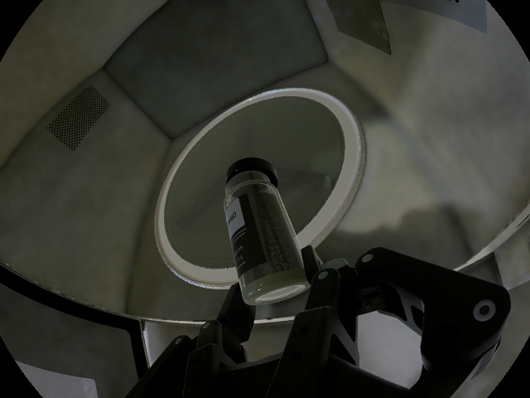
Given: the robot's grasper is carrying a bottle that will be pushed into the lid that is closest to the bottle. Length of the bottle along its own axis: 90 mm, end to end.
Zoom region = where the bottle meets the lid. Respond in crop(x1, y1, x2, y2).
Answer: crop(150, 120, 370, 340)
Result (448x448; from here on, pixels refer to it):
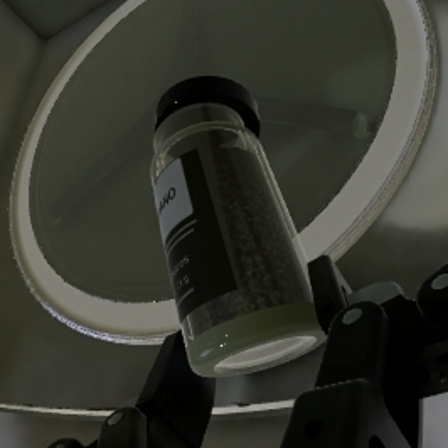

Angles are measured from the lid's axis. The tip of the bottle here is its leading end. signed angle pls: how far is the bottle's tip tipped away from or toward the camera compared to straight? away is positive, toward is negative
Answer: +2°

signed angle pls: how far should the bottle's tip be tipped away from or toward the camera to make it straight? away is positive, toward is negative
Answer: -2°

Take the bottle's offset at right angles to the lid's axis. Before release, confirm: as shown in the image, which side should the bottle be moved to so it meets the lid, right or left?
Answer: Right

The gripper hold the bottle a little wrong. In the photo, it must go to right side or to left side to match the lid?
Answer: Right side

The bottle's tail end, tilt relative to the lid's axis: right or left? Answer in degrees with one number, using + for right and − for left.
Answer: 11

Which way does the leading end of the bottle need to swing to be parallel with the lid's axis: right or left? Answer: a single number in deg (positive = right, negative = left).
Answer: 11

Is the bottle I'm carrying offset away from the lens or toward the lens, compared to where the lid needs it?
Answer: It's offset toward the lens.

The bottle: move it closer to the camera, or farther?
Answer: Farther
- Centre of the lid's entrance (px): [207, 133]
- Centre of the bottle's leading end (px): [199, 138]
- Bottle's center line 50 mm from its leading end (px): [230, 244]
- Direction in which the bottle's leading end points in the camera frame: [-0.26, -0.73, 0.63]
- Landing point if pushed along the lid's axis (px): [199, 128]
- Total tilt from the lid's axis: 11 deg
